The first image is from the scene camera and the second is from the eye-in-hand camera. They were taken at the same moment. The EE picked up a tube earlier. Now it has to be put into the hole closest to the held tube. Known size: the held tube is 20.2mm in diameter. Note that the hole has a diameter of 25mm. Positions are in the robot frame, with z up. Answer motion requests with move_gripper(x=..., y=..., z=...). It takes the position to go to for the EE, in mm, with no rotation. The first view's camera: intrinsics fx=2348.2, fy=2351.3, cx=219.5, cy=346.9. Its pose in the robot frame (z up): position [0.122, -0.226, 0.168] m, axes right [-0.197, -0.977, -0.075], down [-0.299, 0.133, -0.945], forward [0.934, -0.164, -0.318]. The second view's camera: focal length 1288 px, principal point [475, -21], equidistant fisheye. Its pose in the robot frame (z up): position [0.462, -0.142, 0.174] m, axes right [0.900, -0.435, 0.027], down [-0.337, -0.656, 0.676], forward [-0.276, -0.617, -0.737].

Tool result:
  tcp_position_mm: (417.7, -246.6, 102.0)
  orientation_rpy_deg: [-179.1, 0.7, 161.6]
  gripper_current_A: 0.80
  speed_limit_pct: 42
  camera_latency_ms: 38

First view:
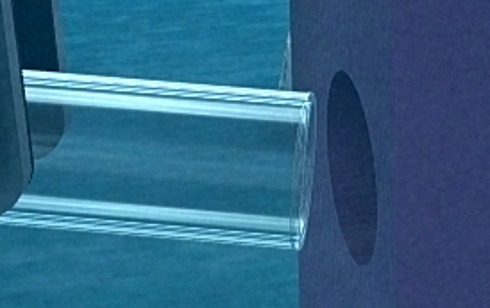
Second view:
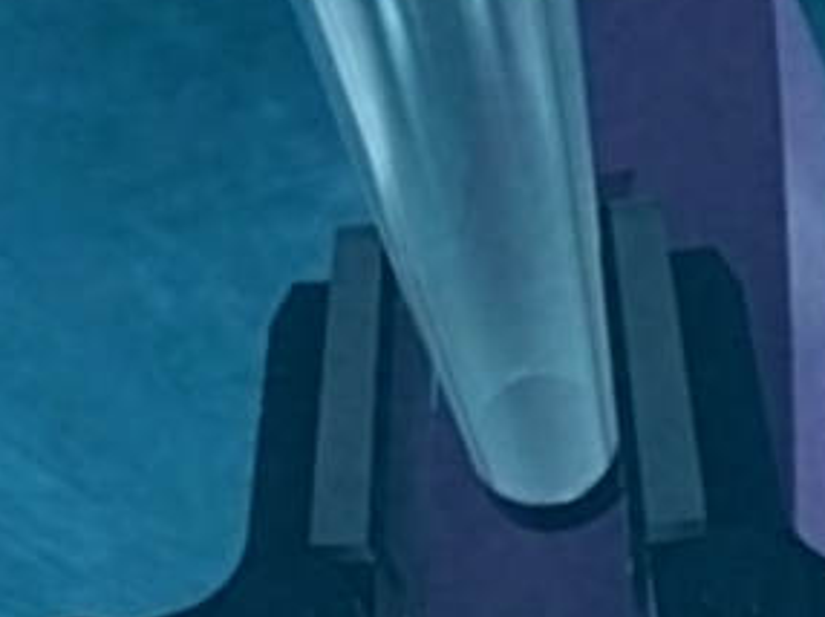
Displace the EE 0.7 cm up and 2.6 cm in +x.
move_gripper(x=443.7, y=-246.6, z=109.0)
